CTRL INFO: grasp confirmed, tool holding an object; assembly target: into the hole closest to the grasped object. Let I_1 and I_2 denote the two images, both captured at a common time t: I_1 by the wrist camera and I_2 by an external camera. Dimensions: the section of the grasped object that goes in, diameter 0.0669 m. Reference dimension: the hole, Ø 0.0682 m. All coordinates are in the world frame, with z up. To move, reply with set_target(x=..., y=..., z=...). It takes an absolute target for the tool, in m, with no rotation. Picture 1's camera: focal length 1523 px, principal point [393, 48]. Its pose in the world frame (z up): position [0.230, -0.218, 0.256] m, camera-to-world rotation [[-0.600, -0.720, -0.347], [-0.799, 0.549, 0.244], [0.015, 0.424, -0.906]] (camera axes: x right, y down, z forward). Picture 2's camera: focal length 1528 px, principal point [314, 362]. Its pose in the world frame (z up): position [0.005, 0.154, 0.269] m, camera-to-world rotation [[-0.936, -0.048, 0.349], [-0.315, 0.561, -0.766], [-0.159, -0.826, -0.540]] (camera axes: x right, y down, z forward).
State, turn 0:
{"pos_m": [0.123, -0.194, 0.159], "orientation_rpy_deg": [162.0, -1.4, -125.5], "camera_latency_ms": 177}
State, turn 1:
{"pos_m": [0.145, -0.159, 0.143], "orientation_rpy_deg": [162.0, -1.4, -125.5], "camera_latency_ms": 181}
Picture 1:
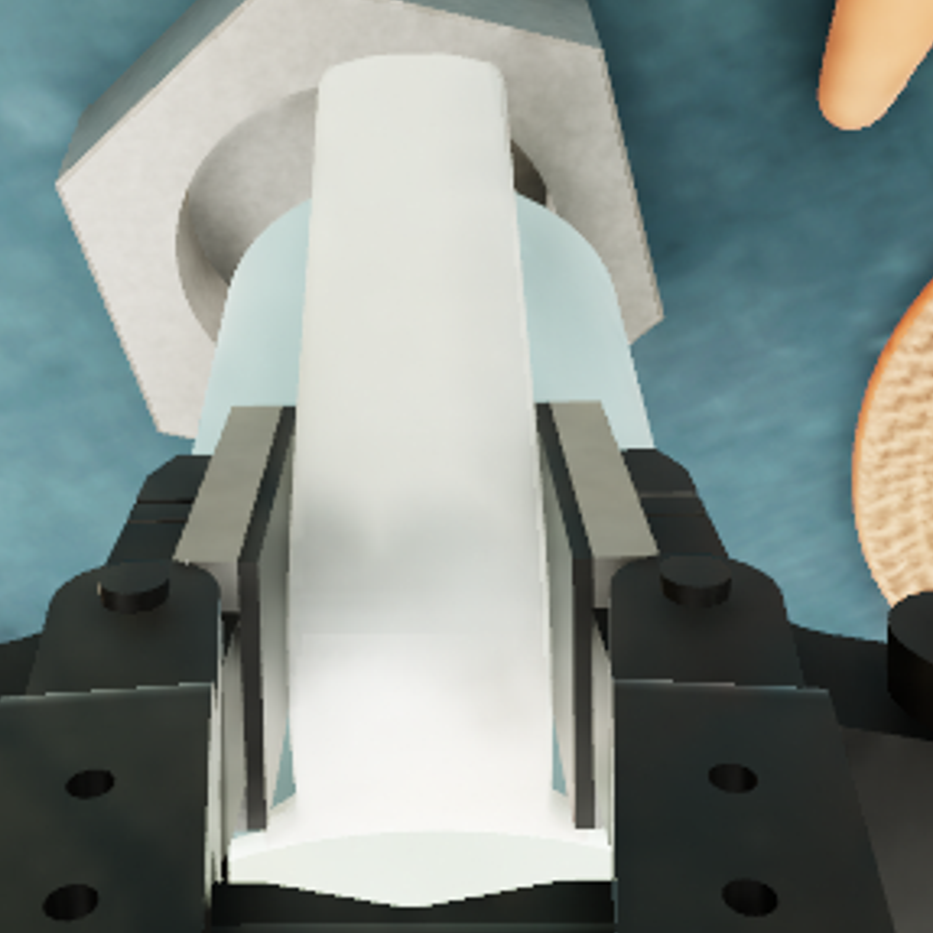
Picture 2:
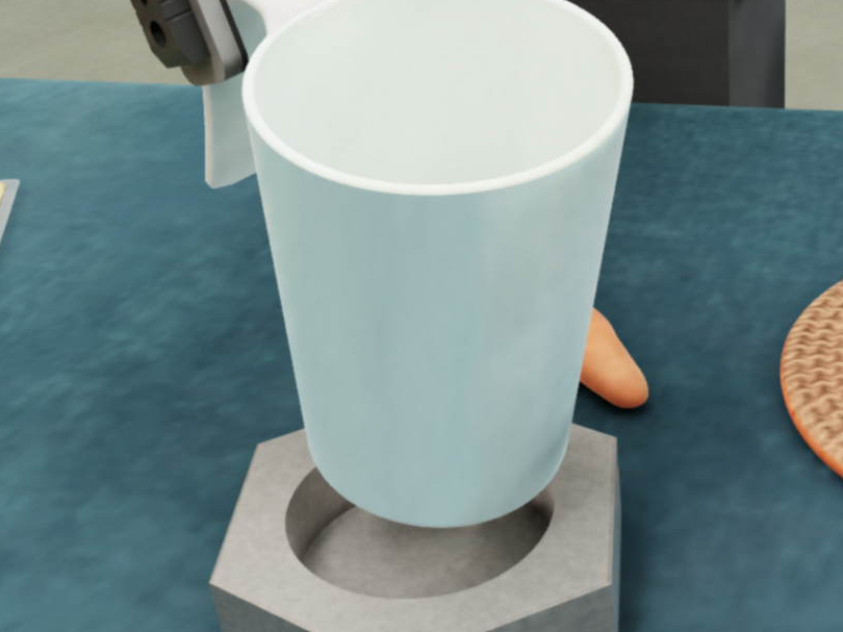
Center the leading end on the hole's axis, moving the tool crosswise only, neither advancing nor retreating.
set_target(x=0.150, y=-0.152, z=0.143)

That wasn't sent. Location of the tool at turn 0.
[0.123, -0.194, 0.159]
